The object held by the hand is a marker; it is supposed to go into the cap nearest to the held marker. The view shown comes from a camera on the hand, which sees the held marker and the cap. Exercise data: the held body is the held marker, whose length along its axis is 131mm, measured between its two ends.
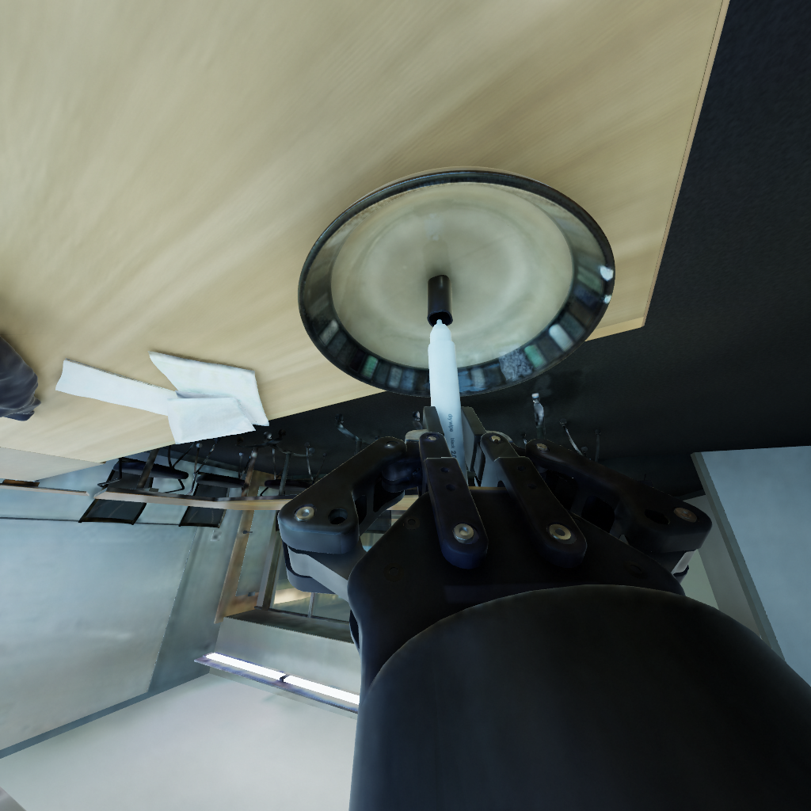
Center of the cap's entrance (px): [440, 319]
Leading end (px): [439, 320]
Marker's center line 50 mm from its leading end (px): [443, 380]
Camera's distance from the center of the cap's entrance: 21.9 cm
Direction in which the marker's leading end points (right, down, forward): [-0.01, -0.90, 0.43]
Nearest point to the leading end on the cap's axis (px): [440, 322]
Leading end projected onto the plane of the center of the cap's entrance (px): [439, 317]
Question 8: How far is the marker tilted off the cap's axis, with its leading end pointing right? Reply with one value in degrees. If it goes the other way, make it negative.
-2
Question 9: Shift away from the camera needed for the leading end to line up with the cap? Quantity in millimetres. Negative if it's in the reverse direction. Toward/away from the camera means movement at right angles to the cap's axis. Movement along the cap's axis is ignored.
1.9
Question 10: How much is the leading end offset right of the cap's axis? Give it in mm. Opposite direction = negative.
-0.6
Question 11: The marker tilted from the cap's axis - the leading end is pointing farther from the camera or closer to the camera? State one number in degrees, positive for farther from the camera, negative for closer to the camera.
1
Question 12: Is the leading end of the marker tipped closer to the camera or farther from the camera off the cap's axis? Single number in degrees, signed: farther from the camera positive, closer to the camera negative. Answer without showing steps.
1
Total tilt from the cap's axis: 3°
